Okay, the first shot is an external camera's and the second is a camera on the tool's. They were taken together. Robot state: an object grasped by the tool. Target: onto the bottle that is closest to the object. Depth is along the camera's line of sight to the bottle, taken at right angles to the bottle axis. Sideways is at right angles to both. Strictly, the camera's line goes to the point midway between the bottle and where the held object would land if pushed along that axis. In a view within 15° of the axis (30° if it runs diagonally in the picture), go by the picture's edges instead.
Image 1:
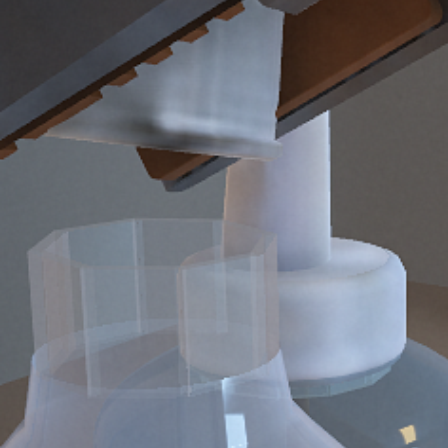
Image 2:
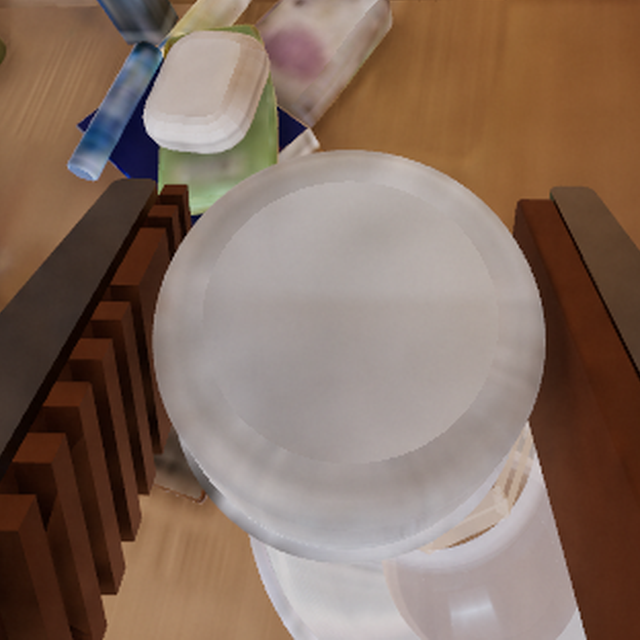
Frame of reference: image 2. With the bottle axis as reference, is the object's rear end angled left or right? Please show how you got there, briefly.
Lower end at [348, 375]
10 mm back along its center line: [349, 340]
If it were straight, that would be at [323, 338]
The difference has a component of 22.1 px right
At about 12.96 px/mm, that's 22.1 / 12.96 = 1.7 mm
Its rear end leans asin(1.7 / 10) = 10° that way, so its lower end points left
Final answer: right
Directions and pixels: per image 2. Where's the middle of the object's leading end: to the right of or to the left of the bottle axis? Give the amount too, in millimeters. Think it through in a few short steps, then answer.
Lower end at [348, 375], bottle at [411, 408]
Gap along the axis ≈ 11.1 mm
Pushed straight on, it lands at [369, 407]
Its miss has a component of 35.0 px left
Scale that way ≈ 9.92 px/mm
Offset = 35.0 / 9.92 = 3.5 mm
Final answer: 3.5 mm left
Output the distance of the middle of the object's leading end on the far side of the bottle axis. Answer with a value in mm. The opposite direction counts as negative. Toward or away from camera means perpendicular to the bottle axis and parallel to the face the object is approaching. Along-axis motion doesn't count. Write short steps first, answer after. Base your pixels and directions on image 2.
Image 2: lower end at [348, 375], bottle at [411, 408]
Image 1: lower end at [124, 143], bottle at [157, 242]
Let g be the gap along the axis, d the offset away from image 2's camera, and s the offset to the right in image 2
s ≈ -3.5 mm
In image 2 it looks 5.0 mm out along the axis: 0.27 g + 0.96 d + 0.08 s = 5.0
In image 1 it looks 10.0 mm out along the axis: 0.97 g + 0.02 d + 0.23 s = 10.0
Solving: g = 11.1 mm, d = 2.4 mm
Final answer: 2.4
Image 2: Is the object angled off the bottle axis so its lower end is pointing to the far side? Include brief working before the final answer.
Lower end at [348, 375]
10 mm back along its center line: [349, 340]
If it were straight, that would be at [323, 338]
The difference has a component of 14.7 px to the near side
At about 11.96 px/mm, that's 14.7 / 11.96 = 1.2 mm
Its rear end leans asin(1.2 / 10) = 7° that way, so its lower end points to the far side
Final answer: yes
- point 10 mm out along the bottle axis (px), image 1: [152, 148]
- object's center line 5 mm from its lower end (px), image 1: [129, 94]
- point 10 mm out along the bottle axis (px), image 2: [396, 379]
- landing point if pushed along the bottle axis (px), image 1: [130, 250]
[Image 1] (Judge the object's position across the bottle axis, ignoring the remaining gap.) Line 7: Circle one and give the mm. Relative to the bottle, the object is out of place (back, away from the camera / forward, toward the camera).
Forward, toward the camera, 3.3 mm
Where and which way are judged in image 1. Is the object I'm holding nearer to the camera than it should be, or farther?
It's nearer than it should be.
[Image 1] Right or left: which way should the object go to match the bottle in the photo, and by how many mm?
Right, 2.6 mm
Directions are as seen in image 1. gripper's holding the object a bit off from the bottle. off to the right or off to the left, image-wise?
to the left
